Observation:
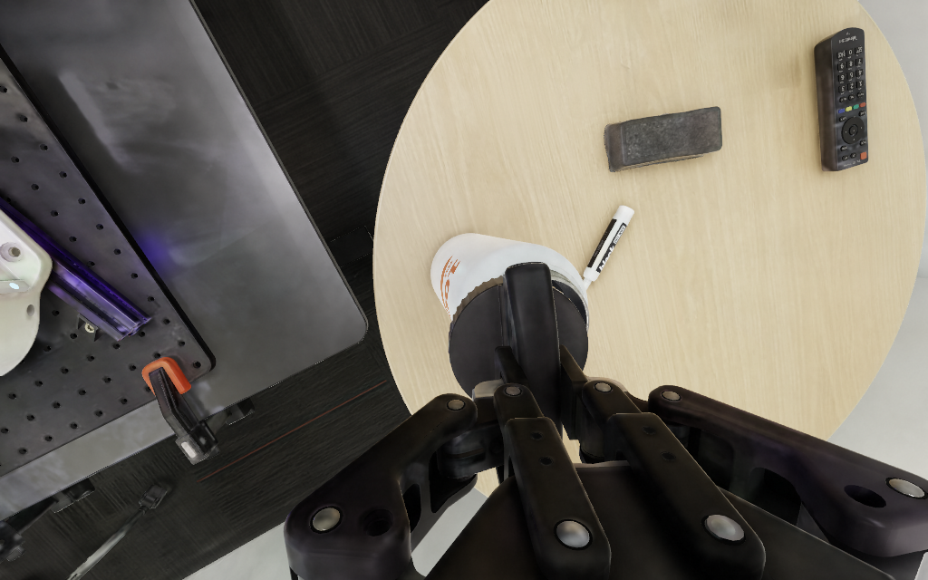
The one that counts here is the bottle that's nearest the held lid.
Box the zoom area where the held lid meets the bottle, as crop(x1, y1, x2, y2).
crop(350, 150, 690, 490)
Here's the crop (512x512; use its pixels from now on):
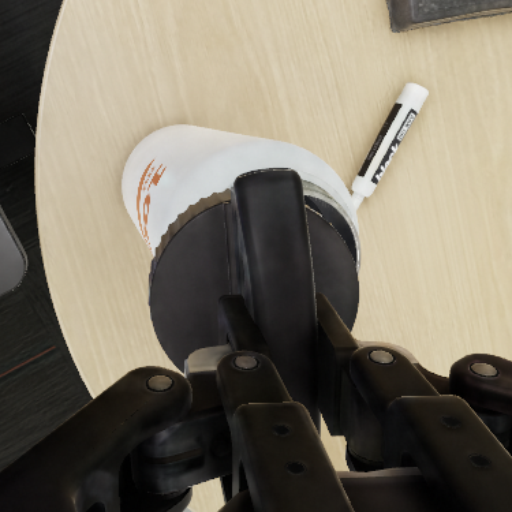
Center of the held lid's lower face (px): [244, 280]
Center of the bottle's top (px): [292, 263]
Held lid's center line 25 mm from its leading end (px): [257, 304]
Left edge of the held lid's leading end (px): [148, 281]
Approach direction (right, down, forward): [-0.18, -0.18, 0.97]
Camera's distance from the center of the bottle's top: 23.5 cm
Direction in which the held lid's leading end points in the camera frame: [-0.04, -0.18, 0.98]
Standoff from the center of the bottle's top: 16 mm
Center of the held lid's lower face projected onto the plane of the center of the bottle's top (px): [232, 268]
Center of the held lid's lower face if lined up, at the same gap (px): [309, 275]
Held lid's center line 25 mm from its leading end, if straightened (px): [267, 303]
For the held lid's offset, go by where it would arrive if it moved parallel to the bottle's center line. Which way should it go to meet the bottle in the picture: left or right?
Right
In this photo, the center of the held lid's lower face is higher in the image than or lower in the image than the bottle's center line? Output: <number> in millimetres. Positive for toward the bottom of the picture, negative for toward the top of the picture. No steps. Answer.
1
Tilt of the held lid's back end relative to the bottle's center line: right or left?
Left
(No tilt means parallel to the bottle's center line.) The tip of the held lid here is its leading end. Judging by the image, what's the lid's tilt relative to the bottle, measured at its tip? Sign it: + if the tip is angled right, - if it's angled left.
8°
